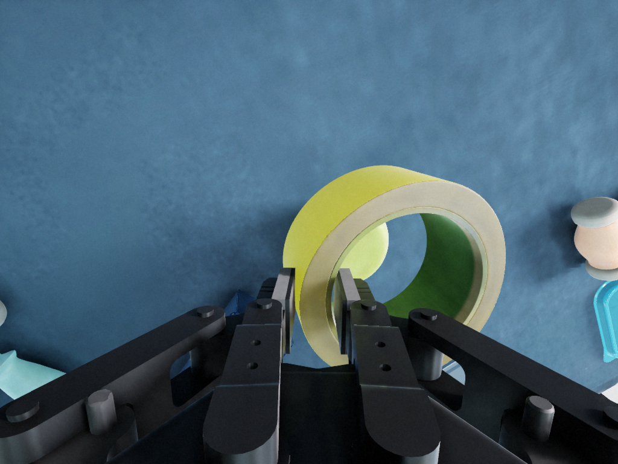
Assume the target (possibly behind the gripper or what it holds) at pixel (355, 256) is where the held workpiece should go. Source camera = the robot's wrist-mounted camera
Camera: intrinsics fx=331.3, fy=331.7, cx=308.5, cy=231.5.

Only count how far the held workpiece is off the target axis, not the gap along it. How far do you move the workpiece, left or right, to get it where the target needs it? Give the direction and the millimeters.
5.4 mm left
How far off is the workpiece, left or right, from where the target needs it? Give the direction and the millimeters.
5.4 mm right
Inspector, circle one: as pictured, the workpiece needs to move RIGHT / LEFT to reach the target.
Left
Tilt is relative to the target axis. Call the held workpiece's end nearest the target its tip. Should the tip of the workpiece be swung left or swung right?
It should be swung right.
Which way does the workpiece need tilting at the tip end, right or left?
Right
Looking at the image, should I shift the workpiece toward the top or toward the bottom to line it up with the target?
Shift it toward the bottom of the image.
